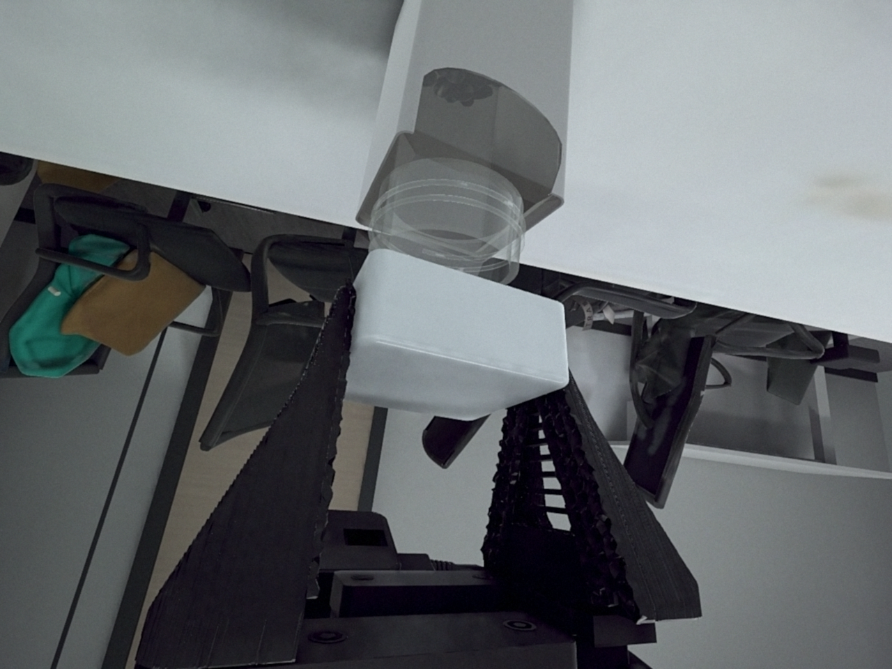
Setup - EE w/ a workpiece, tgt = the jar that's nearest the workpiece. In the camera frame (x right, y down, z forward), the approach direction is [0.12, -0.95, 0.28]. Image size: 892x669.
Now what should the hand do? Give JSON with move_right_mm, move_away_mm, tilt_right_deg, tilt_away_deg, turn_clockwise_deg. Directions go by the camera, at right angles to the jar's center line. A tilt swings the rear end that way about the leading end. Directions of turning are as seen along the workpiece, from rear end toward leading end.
{"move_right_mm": -0.2, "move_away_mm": 3.3, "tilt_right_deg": -3, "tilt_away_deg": 8, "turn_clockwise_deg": 0}
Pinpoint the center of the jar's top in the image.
[443, 264]
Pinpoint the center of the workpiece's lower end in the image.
[436, 319]
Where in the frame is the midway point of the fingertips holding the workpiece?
[447, 313]
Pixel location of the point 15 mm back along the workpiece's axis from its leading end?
[433, 362]
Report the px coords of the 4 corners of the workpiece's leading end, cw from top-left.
[373, 243], [570, 304], [472, 363], [327, 331]
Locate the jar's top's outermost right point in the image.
[517, 275]
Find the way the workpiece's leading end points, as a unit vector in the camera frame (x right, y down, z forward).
[0.05, -0.91, 0.41]
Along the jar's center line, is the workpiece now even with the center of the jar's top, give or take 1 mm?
No
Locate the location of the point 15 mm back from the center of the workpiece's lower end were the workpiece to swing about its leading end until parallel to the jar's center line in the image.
[430, 364]
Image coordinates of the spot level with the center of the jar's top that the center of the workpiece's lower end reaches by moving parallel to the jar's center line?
[444, 260]
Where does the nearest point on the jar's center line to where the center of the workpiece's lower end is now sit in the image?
[435, 322]
